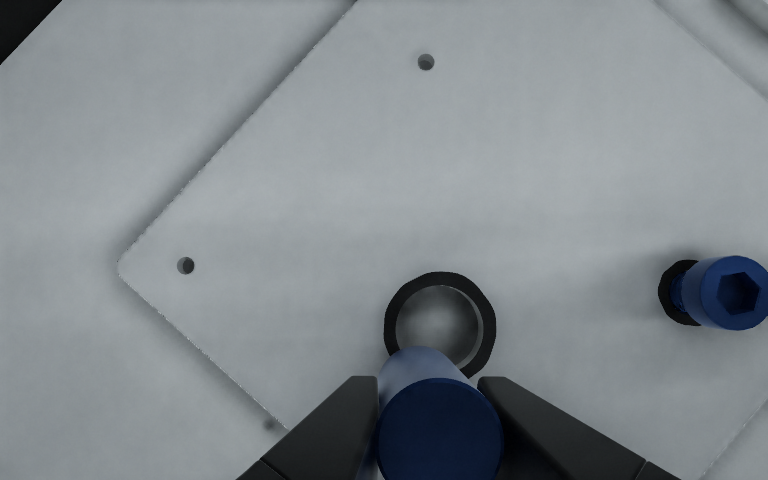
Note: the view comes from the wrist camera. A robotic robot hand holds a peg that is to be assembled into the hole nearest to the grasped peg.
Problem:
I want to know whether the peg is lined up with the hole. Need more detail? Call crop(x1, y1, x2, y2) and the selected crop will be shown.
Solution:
crop(250, 120, 610, 480)
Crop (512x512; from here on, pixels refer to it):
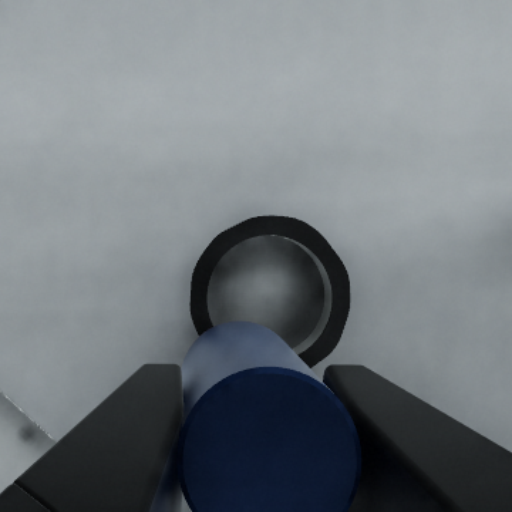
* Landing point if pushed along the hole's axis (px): (239,380)
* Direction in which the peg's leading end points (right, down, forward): [0.00, 0.07, 1.00]
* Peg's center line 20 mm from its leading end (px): (248,403)
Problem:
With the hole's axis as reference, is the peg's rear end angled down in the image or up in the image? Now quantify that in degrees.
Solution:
0 degrees
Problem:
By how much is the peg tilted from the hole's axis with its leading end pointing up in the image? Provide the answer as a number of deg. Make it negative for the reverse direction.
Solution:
0
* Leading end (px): (239,380)
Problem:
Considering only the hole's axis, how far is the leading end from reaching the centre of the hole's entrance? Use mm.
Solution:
Unclear when looking along the axis: roughly 0 to 7 mm. A side view would help.
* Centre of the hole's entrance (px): (270,298)
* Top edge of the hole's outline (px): (269,234)
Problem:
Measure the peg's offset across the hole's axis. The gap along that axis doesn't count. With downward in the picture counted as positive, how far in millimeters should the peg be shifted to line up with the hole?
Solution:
-11 mm
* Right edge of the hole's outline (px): (333,298)
